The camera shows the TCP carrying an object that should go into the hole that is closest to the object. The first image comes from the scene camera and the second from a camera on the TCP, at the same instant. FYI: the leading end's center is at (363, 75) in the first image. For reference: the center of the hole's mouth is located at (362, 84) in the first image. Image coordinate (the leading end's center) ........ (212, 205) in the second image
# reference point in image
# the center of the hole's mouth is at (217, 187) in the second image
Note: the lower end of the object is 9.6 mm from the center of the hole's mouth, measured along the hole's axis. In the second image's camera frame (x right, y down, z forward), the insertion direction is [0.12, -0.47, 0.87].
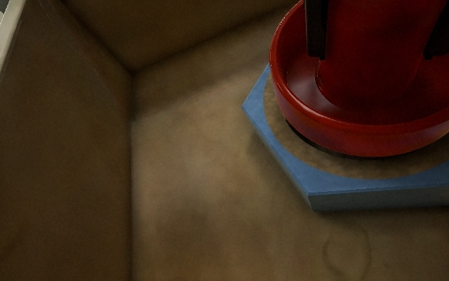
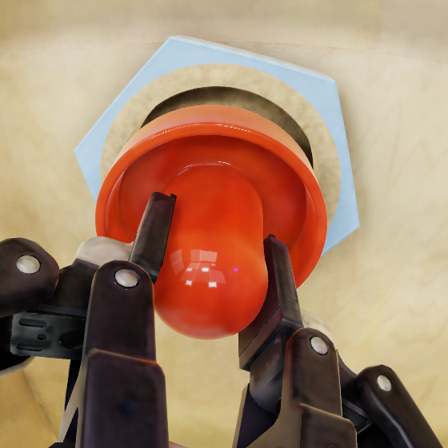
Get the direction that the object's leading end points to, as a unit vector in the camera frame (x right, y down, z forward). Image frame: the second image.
[0.06, -0.55, 0.83]

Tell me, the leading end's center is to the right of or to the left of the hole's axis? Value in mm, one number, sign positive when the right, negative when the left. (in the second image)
-0.5

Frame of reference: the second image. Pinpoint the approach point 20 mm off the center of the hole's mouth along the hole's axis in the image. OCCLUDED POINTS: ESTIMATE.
(212, 210)

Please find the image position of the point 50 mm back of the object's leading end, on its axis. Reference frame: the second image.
(205, 304)

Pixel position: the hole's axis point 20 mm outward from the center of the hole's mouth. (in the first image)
(364, 52)

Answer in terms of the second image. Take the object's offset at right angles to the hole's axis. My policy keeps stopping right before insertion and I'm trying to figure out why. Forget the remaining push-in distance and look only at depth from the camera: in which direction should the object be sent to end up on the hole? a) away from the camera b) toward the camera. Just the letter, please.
b

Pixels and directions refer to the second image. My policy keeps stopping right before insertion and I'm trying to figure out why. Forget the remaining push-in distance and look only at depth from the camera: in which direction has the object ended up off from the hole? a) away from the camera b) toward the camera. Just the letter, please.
a

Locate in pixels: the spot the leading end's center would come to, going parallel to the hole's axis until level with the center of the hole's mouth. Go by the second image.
(214, 195)

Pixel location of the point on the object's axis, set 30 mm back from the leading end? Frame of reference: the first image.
(377, 19)

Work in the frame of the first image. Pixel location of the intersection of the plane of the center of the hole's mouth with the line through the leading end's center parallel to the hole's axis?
(362, 89)

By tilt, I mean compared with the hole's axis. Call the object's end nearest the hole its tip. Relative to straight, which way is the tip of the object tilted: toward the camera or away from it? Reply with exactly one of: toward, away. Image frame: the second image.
toward

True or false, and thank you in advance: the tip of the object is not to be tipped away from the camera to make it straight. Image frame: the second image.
False

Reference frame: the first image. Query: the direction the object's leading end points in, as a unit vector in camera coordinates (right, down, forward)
[0.28, 0.42, 0.86]

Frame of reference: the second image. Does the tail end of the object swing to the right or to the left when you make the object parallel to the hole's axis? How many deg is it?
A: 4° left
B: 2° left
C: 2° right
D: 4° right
A

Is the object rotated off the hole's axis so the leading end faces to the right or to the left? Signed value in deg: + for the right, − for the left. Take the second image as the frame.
-4

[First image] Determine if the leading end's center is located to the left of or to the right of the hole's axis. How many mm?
Right, 0.3 mm

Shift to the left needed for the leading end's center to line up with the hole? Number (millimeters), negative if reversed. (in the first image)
0.3
